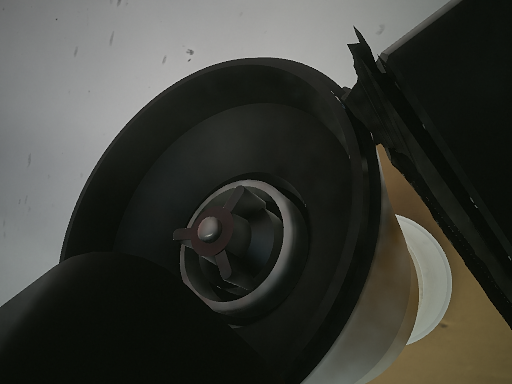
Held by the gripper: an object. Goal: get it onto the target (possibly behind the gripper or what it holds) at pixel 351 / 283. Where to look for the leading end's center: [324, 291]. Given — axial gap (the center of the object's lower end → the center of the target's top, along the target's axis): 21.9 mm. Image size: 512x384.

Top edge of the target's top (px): [349, 216]
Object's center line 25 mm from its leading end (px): [276, 265]
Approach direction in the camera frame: [0.37, 0.17, 0.91]
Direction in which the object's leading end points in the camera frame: [0.53, 0.39, 0.75]
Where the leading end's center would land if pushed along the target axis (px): [340, 288]
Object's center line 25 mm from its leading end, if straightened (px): [296, 297]
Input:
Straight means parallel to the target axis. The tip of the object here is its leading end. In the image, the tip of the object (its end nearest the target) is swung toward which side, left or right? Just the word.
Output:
right
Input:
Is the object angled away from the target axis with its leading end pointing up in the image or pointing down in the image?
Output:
Down
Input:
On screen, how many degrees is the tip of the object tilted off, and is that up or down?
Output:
15°, down
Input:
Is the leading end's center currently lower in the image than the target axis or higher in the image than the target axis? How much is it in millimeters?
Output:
1.6 mm lower
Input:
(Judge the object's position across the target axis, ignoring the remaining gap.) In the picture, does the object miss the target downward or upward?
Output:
It misses downward in the picture.
